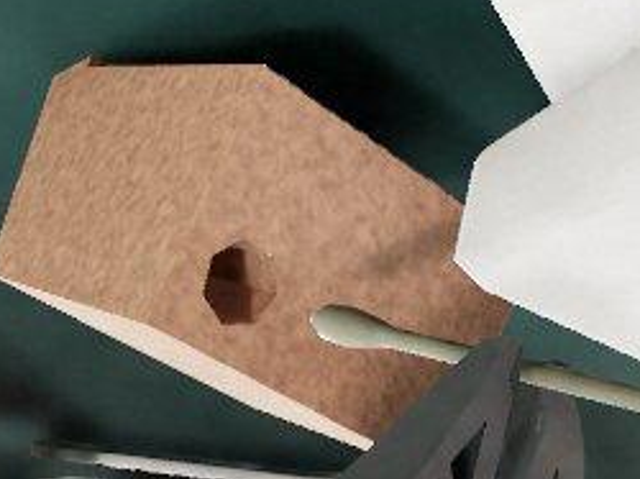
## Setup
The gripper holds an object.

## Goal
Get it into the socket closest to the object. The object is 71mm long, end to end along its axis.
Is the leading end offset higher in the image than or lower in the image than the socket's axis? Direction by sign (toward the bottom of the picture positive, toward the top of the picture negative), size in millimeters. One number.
1.7

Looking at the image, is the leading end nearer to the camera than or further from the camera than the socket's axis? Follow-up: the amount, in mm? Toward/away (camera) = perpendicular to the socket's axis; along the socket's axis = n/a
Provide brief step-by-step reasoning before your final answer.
Leading end at (317, 318), socket at (241, 283)
Gap along the axis ≈ 8.4 mm
Pushed straight in, it lands at (277, 308)
Its miss has a component of 41.5 px further from the camera
Scale that way ≈ 7.2 px/mm
Offset = 41.5 / 7.2 = 5.8 mm
Answer: Further, 5.8 mm
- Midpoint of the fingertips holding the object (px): (526, 351)
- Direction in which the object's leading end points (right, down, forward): [-0.55, -0.18, 0.82]
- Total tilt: 0°
